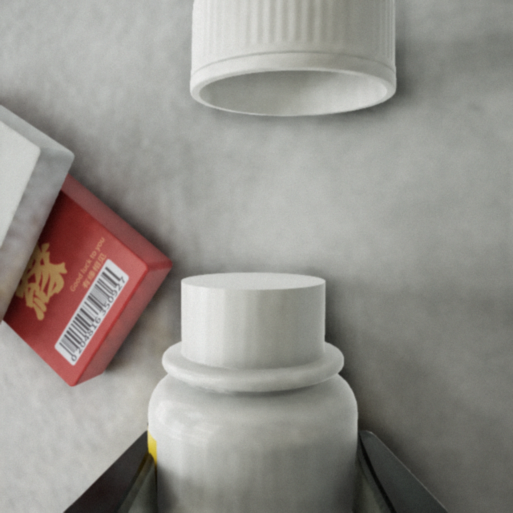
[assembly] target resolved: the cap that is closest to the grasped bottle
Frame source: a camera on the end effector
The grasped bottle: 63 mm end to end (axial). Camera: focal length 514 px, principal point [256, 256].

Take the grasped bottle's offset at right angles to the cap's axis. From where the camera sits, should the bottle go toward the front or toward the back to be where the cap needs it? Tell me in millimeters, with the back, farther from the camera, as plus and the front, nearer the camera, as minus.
-3.8 mm
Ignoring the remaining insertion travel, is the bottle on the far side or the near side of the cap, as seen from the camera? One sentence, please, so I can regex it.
It is on the far side.
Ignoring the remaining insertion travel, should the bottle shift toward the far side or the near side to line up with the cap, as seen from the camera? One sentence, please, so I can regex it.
It should shift toward the near side.
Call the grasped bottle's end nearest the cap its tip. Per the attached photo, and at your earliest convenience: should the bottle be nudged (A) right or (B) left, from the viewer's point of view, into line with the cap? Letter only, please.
A
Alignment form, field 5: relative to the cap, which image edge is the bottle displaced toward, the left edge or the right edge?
Left edge
